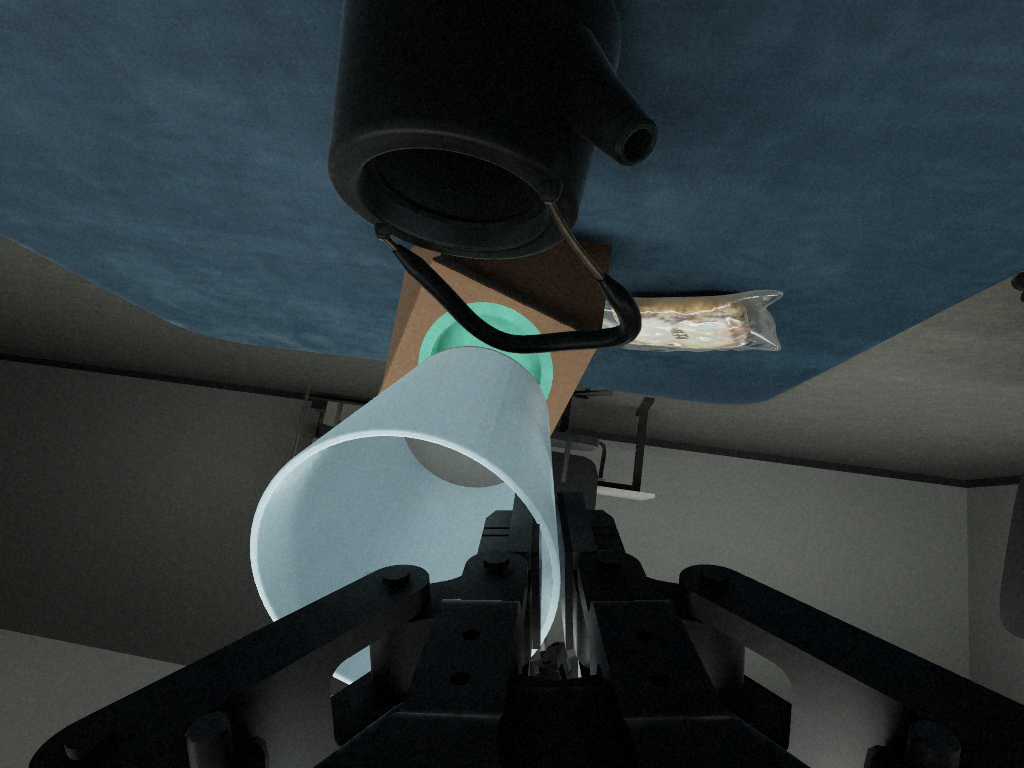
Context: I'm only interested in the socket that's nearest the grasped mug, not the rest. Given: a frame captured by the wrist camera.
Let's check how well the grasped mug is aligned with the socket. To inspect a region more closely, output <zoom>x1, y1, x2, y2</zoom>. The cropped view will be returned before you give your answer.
<zoom>270, 190, 650, 570</zoom>
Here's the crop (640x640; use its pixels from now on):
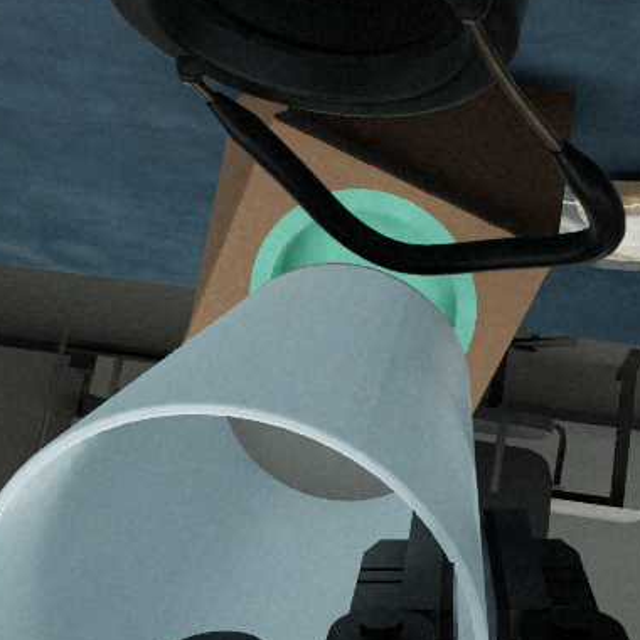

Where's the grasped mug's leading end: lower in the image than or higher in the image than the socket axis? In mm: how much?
higher, 6 mm

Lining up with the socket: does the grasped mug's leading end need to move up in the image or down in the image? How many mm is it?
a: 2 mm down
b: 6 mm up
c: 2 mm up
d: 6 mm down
d

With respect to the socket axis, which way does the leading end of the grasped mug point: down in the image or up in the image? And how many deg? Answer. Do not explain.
0 deg

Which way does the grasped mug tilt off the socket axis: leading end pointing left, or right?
left

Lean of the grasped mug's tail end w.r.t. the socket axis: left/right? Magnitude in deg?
right, 3 deg

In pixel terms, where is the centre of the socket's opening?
(361, 304)

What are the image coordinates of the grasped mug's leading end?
(341, 387)

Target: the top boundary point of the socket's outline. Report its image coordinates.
(359, 209)

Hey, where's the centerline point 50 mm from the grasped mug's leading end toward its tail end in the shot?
(299, 478)

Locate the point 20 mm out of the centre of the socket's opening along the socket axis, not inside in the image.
(348, 321)

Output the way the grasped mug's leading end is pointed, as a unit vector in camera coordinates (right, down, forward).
[0.10, -0.30, 0.95]

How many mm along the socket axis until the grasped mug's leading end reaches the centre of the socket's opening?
93 mm

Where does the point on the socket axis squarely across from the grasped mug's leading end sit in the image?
(284, 404)
